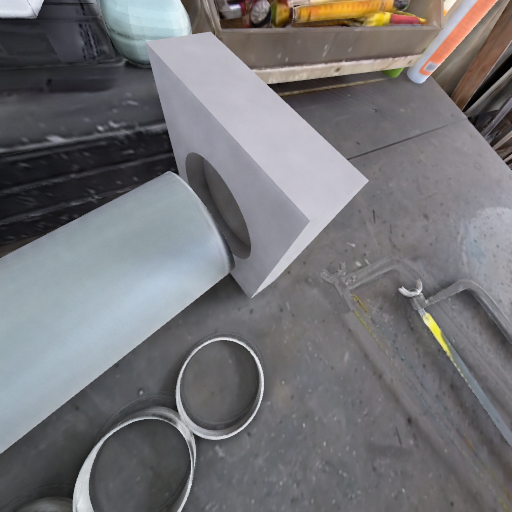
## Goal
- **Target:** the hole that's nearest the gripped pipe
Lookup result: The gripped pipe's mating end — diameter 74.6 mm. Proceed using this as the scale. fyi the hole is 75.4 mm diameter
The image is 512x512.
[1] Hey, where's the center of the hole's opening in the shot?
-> (216, 212)

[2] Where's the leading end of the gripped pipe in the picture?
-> (201, 225)

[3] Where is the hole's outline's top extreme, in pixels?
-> (185, 157)

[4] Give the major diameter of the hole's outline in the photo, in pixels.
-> 120 px

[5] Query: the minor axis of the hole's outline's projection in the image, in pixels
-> 36 px

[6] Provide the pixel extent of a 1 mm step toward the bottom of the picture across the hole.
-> 1.5

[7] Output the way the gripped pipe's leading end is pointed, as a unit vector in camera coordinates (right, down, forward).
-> [0.74, -0.59, 0.32]

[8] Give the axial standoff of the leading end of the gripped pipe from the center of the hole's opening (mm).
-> 12.1 mm

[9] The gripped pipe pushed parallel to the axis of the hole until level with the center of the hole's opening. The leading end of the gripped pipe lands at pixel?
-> (216, 216)

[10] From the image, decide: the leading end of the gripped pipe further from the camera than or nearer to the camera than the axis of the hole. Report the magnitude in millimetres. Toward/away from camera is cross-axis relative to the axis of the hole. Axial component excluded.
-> Can't tell exactly from this view: probably between 1.0 mm further and 11.0 mm further. I'd look again from closer, or from another side.

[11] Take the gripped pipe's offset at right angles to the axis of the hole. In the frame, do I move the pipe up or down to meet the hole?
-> up

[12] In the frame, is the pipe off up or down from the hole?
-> down
